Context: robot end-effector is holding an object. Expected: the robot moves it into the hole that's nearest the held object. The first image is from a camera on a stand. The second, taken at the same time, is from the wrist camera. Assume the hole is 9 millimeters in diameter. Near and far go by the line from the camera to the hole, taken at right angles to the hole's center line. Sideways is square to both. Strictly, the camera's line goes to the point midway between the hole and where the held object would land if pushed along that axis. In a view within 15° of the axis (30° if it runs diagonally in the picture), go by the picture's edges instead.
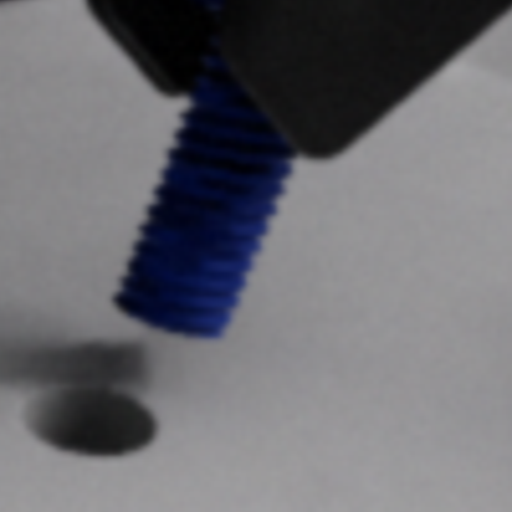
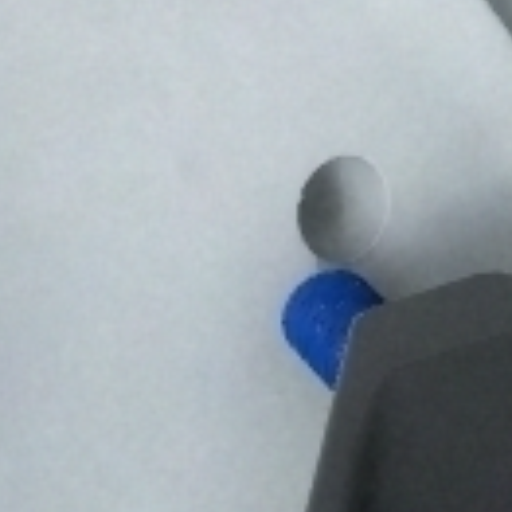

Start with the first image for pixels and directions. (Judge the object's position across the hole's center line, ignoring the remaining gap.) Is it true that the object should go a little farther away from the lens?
No
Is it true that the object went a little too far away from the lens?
Yes
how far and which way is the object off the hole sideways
3.5 mm right
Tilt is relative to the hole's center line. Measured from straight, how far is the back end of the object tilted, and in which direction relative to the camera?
13.3°, away from the camera
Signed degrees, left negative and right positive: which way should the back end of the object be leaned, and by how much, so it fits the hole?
-5.8°
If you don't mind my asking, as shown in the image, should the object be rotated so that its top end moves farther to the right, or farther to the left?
Its top end should move 5.8° farther to the left.
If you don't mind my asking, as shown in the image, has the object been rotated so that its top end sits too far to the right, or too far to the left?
Its top end sits 5.8° too far to the right.
